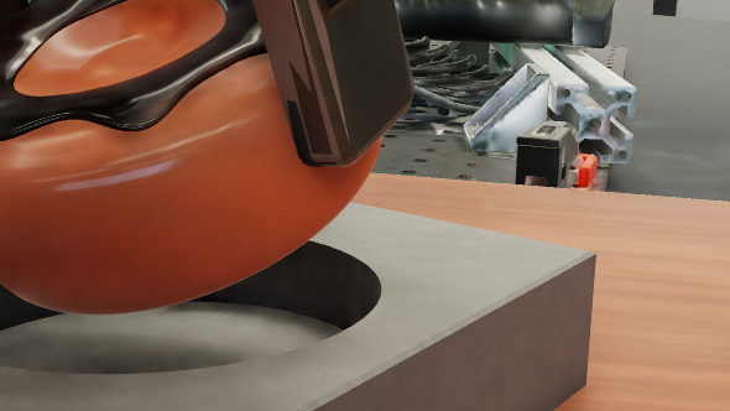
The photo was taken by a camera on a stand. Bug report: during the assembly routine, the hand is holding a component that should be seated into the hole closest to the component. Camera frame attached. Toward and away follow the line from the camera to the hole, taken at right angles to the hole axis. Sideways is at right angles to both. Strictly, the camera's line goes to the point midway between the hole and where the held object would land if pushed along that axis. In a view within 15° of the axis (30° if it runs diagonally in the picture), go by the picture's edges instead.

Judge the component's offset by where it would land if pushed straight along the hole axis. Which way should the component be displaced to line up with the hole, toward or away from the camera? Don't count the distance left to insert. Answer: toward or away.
toward
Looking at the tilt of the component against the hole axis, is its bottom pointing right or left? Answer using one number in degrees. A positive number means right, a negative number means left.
22
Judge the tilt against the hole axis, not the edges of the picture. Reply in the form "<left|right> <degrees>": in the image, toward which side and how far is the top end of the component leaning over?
left 22
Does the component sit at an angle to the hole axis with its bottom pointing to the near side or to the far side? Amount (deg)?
far side, 20 deg
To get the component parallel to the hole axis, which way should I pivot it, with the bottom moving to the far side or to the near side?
near side
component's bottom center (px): (195, 181)
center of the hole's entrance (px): (158, 286)
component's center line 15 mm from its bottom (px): (154, 99)
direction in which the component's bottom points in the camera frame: [0.16, 0.77, 0.62]
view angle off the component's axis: 59 deg
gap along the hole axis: 15.3 mm
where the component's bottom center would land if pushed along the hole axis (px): (196, 278)
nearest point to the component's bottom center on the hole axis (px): (157, 186)
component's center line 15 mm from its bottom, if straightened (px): (195, 82)
